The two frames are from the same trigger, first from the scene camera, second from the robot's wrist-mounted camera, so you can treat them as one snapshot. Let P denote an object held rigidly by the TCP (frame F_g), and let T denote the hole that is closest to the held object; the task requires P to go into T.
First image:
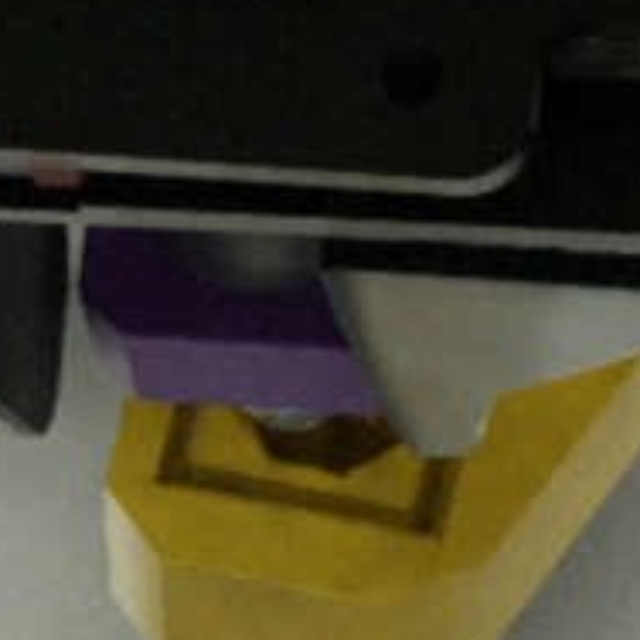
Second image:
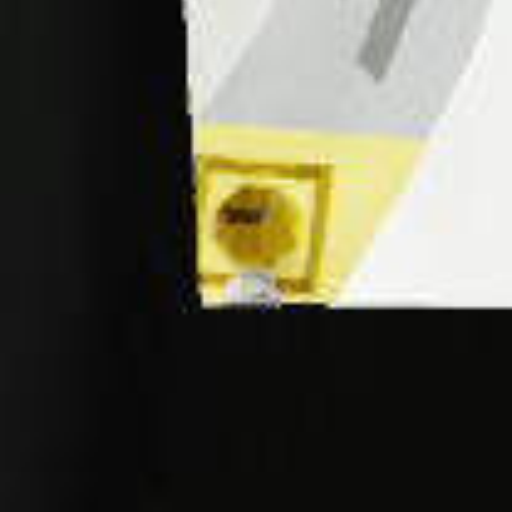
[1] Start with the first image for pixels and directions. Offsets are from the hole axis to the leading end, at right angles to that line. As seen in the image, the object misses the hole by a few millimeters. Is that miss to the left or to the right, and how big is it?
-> To the left, 2.2 mm
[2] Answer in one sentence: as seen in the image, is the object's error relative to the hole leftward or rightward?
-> Its error is leftward.
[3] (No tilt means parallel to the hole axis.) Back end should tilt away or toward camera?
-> away
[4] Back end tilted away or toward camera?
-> toward
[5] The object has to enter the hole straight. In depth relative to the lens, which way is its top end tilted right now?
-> Toward the lens
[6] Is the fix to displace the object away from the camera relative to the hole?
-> Yes
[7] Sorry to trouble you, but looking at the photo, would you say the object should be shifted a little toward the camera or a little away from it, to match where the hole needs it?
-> away
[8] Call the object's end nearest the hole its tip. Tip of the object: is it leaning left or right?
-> Right.
